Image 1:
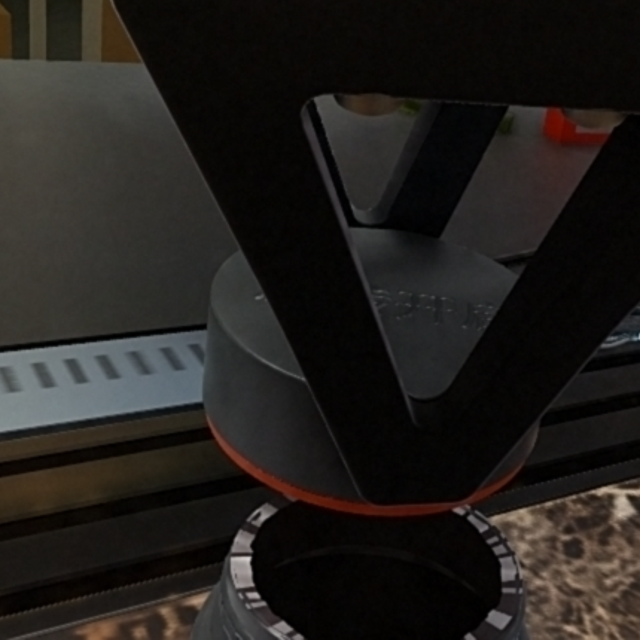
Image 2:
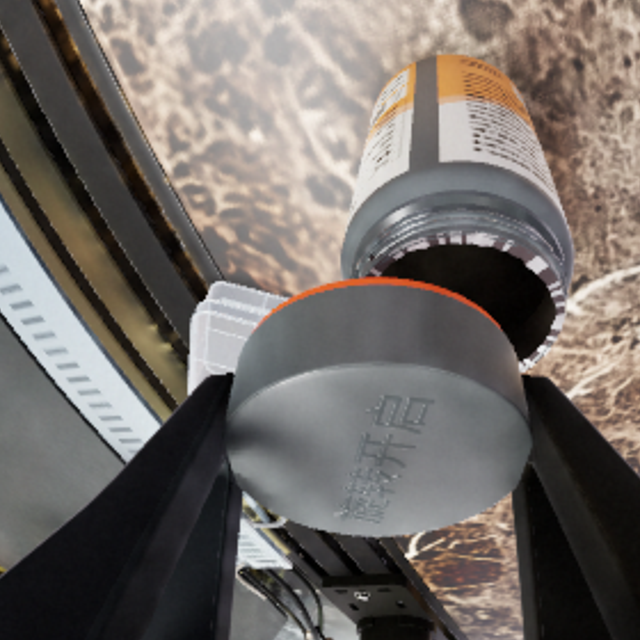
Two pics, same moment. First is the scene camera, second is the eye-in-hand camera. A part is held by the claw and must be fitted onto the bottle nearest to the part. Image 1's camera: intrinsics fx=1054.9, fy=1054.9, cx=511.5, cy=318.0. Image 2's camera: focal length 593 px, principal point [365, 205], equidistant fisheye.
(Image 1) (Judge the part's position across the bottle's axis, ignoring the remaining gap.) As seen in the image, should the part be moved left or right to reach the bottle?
Right
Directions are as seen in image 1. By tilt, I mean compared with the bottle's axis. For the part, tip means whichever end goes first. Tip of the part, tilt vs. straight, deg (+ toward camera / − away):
-5°
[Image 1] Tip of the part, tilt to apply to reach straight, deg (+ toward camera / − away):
5°
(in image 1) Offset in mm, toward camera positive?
-14.5 mm
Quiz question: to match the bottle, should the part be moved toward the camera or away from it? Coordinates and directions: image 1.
Toward it
